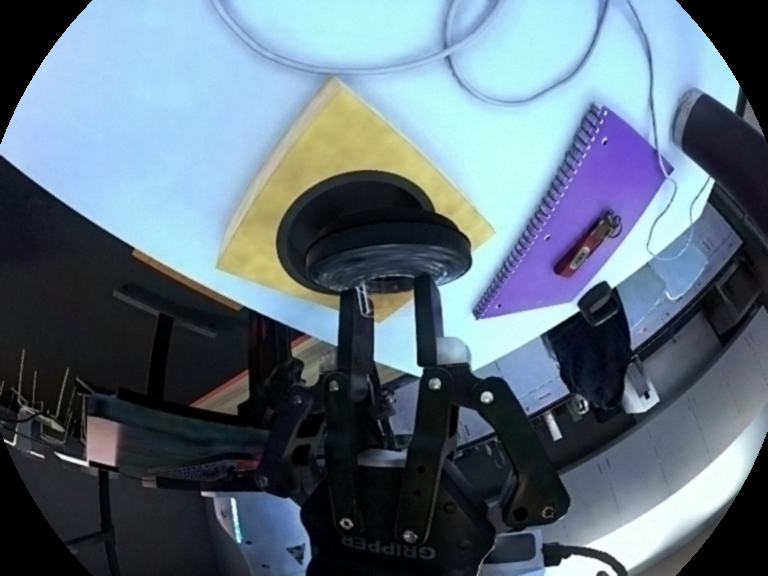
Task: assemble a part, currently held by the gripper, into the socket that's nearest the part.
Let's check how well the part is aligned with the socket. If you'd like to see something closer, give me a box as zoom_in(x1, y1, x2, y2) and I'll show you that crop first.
zoom_in(190, 70, 530, 410)
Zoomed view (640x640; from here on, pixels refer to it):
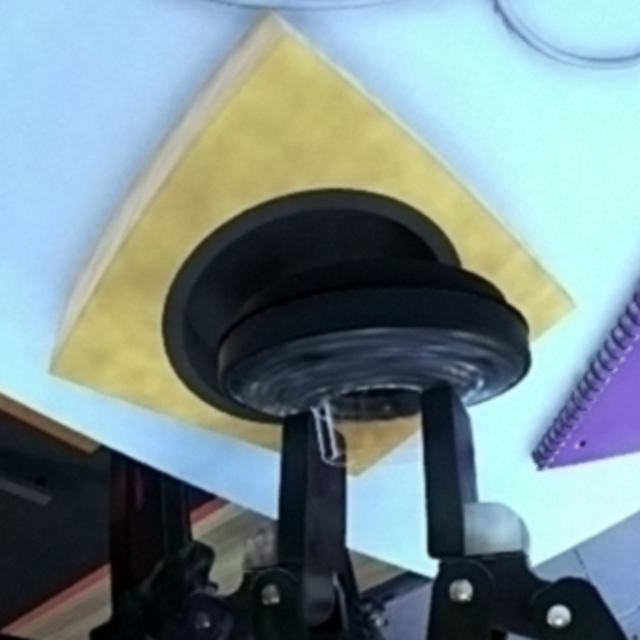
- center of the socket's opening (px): (319, 327)
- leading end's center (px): (372, 328)
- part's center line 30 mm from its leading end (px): (380, 443)
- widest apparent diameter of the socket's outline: 271 px
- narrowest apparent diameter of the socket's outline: 199 px
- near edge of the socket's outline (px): (277, 217)
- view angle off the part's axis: 67 degrees
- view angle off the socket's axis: 43 degrees
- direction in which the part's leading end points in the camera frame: [-0.06, -0.97, 0.25]
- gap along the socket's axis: 16 mm
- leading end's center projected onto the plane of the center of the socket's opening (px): (357, 290)
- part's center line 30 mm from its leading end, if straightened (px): (406, 419)
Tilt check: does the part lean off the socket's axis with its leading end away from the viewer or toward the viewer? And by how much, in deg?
toward, 21 degrees
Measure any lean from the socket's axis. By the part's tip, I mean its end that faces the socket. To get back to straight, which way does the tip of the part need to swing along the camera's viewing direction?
Away from the camera
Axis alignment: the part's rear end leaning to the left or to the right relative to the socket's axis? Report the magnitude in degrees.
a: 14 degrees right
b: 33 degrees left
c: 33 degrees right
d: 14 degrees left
d
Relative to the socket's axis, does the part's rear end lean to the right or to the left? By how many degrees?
left, 14 degrees
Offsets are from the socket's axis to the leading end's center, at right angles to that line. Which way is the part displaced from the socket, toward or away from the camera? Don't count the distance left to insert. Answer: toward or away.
toward
